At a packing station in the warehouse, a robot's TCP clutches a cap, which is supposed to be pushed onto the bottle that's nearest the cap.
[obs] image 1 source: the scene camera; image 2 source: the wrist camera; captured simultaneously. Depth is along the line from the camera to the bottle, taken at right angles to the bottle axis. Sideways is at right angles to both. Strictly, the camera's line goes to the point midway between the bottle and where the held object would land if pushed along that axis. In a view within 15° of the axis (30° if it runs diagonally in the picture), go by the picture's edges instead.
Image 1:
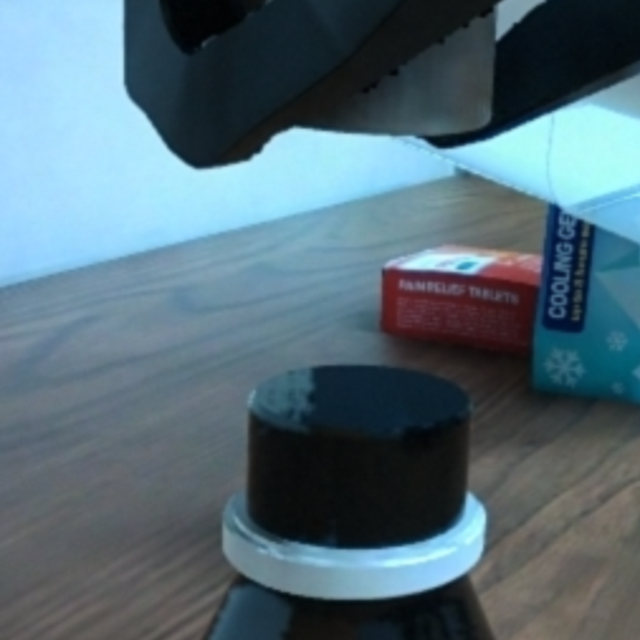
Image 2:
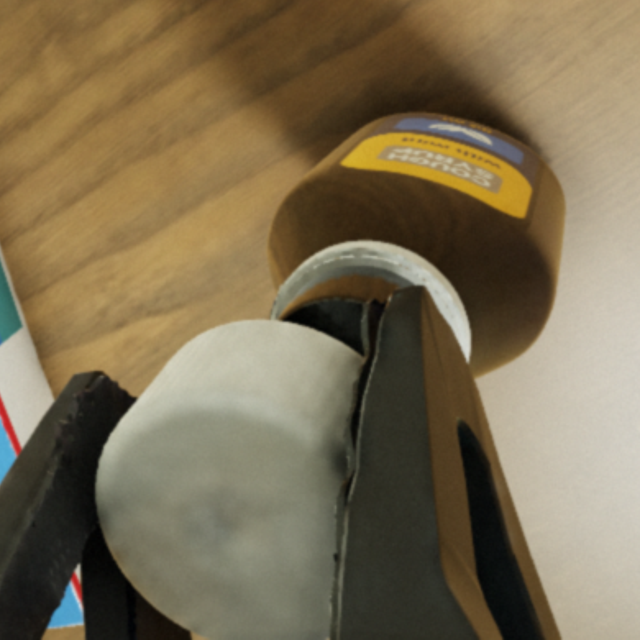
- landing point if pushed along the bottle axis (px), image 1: (342, 378)
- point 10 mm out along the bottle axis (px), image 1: (368, 309)
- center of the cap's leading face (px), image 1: (355, 107)
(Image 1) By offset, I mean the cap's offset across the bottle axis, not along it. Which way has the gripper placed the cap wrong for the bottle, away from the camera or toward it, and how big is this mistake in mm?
Away from the camera, 6.0 mm.
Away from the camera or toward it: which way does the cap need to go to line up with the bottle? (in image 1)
toward
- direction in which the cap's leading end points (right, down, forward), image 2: [0.28, -0.36, 0.89]
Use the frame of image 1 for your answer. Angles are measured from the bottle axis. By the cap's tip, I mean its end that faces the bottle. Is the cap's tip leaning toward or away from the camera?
It's leaning away from the camera.
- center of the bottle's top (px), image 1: (363, 394)
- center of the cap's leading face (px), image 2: (281, 447)
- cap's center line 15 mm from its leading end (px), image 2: (233, 528)
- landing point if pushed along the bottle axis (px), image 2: (346, 339)
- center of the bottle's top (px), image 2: (343, 384)
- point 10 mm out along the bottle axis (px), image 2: (326, 415)
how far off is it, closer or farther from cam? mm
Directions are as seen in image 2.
closer, 5.9 mm
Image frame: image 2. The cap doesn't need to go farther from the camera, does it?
Yes, it does.
